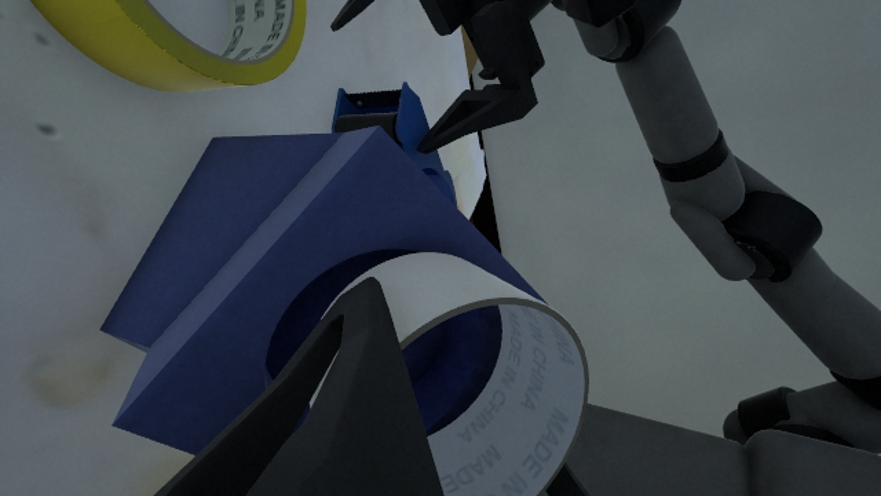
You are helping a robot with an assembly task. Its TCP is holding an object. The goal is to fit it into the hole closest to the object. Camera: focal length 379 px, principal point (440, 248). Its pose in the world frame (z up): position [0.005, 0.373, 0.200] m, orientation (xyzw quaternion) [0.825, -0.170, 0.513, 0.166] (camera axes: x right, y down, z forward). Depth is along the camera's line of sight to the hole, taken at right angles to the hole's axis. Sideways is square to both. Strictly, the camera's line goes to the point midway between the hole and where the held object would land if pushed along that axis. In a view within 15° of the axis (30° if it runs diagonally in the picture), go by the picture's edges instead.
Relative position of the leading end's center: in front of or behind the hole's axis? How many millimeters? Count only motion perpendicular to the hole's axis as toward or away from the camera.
6.2 mm behind
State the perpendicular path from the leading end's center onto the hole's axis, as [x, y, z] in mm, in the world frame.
[-8.4, 2.7, -6.8]
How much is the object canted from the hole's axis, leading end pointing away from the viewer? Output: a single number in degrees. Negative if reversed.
0.0
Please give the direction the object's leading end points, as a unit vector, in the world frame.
[0.62, -0.14, -0.77]
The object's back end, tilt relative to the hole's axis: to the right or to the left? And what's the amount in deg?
1.9° left
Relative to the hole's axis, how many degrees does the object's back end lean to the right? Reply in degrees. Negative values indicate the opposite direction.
-1.9
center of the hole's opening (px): (386, 357)
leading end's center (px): (417, 355)
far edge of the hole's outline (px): (438, 420)
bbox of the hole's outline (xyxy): [265, 249, 480, 457]
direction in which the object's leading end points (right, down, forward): [-0.42, -0.23, 0.87]
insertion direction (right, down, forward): [-0.45, -0.22, 0.87]
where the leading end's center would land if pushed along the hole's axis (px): (414, 351)
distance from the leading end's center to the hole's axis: 11.2 mm
